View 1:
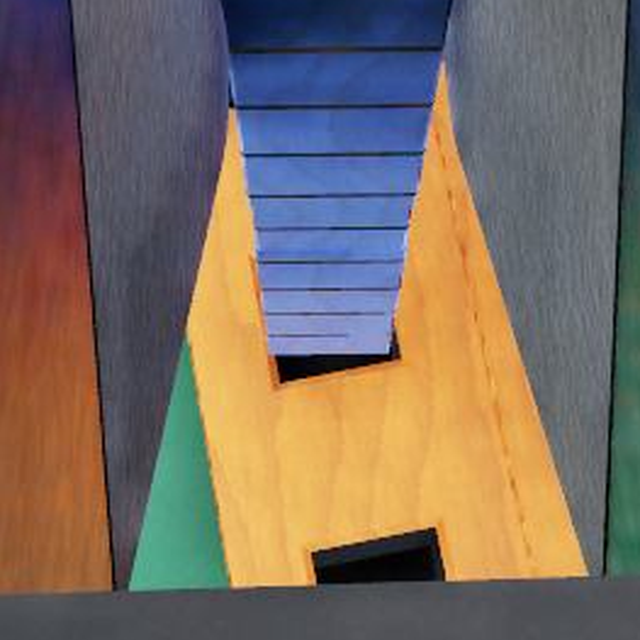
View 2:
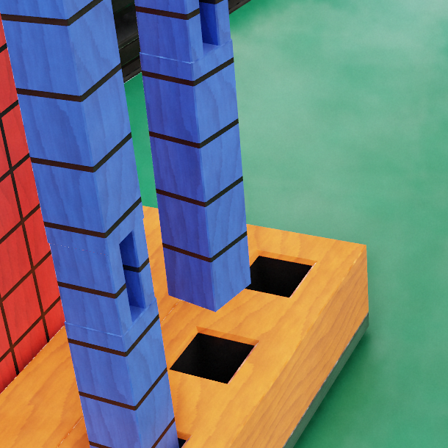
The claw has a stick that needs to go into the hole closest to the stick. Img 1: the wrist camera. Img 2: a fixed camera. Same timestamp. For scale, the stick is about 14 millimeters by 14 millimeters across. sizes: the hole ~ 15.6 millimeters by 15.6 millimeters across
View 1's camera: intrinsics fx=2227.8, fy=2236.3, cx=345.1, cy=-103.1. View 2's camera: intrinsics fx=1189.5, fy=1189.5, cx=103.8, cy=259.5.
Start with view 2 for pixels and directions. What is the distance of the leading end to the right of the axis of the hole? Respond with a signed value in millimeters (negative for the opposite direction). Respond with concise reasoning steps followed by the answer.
Leading end at [209, 289], hole at [211, 354]
Gap along the axis ≈ 17.7 mm
Pushed straight in, it lands at [216, 349]
Its miss has a component of 5.8 px to the right
Scale that way ≈ 4.17 px/mm
Offset = 5.8 / 4.17 = 1.4 mm
So: 1.4
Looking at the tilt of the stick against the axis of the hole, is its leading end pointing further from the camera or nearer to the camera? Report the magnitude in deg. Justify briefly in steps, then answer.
If it were straight, the stick would be seen about 55° from end-on
It's seen about 57° from end-on
Its top leans 57 - 55 = 2° further from the camera, so its leading end points nearer to the camera
So: nearer, 2°
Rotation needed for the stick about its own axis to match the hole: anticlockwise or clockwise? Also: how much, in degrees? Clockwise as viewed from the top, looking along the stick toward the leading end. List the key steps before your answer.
Across its leading end, its midline runs from [186, 281] to [234, 298]
Matched to the hole, that would run from [183, 284] to [236, 295]
So it's rolled about 10° clockwise
So: anticlockwise, 10°
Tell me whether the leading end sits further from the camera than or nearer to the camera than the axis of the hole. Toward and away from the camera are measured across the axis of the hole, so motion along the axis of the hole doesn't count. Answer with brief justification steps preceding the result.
View 2: leading end at [209, 289], hole at [211, 354]
View 1: leading end at [328, 294], hole at [329, 308]
Let g be the gap along the axis, d the offset away from view 2's camera, and s the offset to the right in view 2
s ≈ 1.4 mm
In view 2 it looks 14.9 mm out along the axis: 0.79 g + 0.62 d = 14.9
In view 1 it looks 1.7 mm out along the axis: 0.21 g - 0.75 d - 0.63 s = 1.7
Solving: g = 17.7 mm, d = 1.5 mm
So: further
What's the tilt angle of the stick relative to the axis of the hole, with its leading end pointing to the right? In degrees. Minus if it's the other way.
-1
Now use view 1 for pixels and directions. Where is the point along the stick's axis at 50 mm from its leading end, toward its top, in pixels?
[329, 201]
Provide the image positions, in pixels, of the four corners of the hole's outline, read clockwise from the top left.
[253, 257], [379, 233], [406, 360], [277, 386]
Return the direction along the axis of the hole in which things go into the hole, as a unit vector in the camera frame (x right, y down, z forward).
[0.00, 0.38, 0.92]
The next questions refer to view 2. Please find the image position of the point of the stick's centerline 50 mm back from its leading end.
[190, 92]
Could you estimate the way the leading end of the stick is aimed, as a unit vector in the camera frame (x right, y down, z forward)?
[0.13, 0.85, 0.51]
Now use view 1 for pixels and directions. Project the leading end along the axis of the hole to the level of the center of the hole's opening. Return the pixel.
[329, 325]
